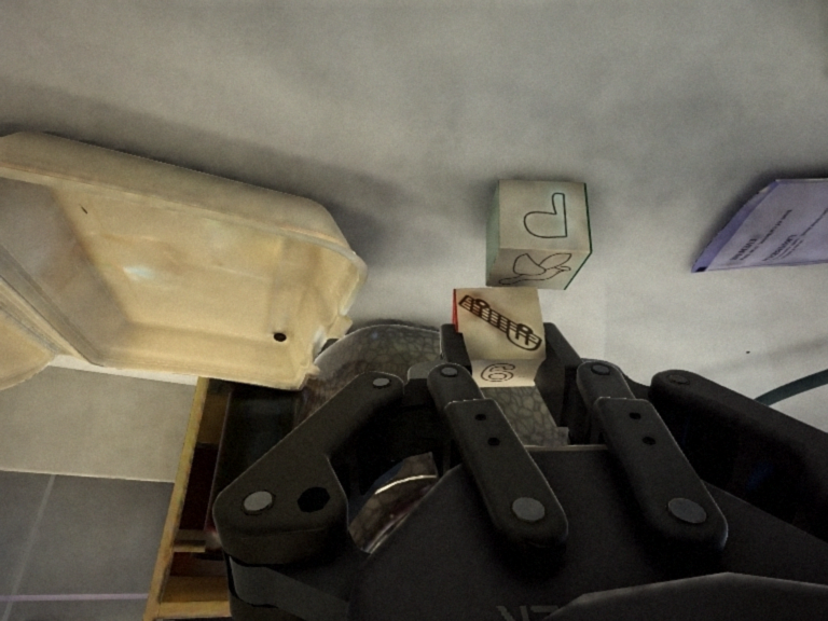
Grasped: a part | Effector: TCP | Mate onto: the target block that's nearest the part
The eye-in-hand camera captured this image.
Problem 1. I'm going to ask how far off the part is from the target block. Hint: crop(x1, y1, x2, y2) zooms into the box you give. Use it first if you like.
crop(330, 130, 670, 470)
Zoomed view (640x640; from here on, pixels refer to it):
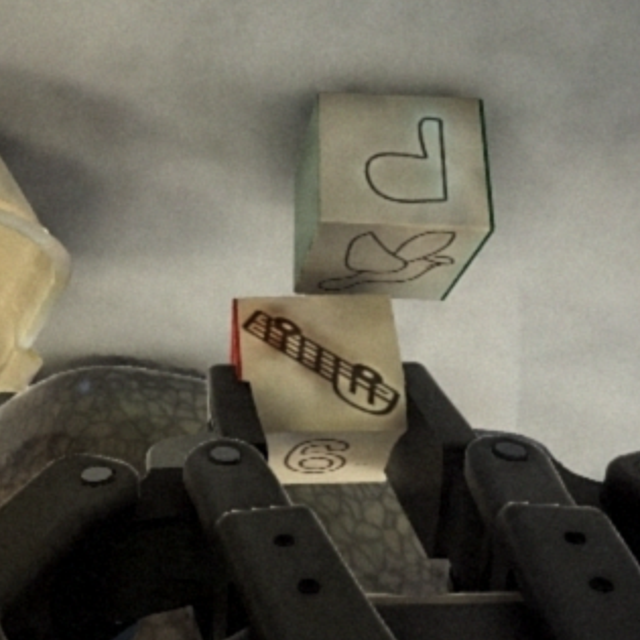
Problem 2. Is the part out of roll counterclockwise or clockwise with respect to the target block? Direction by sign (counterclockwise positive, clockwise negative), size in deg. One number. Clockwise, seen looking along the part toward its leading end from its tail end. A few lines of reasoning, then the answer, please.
Across its leading end, its midline runs from (230, 332) to (378, 327)
Matched to the target block, that would run from (231, 329) to (377, 329)
So it's rolled about 4° counterclockwise
Answer: +4
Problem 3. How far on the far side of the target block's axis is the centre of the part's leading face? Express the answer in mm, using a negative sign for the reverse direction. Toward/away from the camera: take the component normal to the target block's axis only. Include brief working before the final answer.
Leading end at (304, 329), target block at (385, 264)
Gap along the axis ≈ 6.1 mm
Pushed straight on, it lands at (304, 303)
Its miss has a component of 34.4 px away from the camera
Scale that way ≈ 2.22 px/mm
Offset = 34.4 / 2.22 = 15.5 mm
Answer: +15.5
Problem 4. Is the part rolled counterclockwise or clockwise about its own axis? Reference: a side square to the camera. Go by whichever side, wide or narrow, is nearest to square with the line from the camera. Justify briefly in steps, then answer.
Across its leading end, its midline runs from (230, 332) to (378, 327)
Square to the camera, that would run from (231, 336) to (379, 322)
So it's rolled about 7° clockwise
Answer: clockwise
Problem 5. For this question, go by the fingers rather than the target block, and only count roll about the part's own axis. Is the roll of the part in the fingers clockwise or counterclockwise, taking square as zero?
counterclockwise
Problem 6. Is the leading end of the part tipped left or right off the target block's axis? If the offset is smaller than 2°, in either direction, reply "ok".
left
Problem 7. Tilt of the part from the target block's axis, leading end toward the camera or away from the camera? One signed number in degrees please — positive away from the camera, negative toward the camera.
+4
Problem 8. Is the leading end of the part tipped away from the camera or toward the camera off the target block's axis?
away
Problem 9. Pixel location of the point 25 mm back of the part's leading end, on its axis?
(314, 441)
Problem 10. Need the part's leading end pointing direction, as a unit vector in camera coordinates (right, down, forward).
[0.00, -0.88, 0.47]
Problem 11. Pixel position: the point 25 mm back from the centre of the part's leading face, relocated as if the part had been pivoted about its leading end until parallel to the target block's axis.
(306, 444)
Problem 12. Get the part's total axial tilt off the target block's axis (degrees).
6°
